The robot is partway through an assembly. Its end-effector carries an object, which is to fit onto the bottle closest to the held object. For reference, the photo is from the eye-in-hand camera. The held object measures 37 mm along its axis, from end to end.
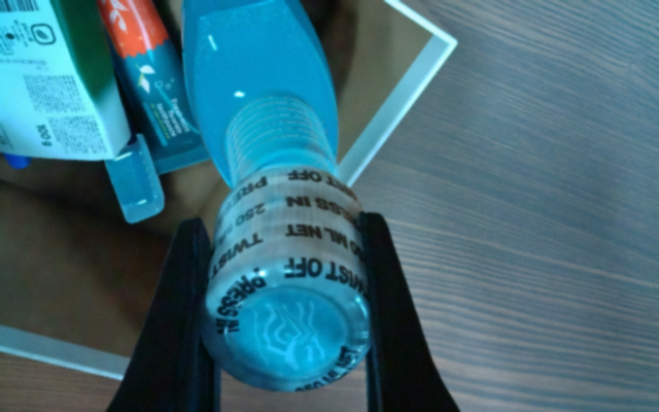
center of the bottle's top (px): [289, 193]
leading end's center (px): [291, 221]
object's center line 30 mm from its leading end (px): [288, 310]
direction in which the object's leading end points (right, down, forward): [-0.03, -0.53, 0.85]
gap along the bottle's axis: 4.0 mm
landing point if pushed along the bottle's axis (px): [288, 210]
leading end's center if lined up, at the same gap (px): [292, 204]

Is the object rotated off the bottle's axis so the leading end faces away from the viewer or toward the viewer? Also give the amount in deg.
away, 6°

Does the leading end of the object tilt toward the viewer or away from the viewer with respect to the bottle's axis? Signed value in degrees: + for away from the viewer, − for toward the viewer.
6

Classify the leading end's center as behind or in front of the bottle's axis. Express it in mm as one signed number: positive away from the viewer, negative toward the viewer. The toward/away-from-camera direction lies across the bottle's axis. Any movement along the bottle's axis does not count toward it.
4.5

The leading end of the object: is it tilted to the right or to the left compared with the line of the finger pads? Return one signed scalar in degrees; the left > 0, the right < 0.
1

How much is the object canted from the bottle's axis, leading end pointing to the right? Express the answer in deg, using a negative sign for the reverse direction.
9

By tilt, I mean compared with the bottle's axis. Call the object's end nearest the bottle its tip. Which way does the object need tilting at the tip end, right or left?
Left

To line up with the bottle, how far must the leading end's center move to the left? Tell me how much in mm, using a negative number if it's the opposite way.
-1.2
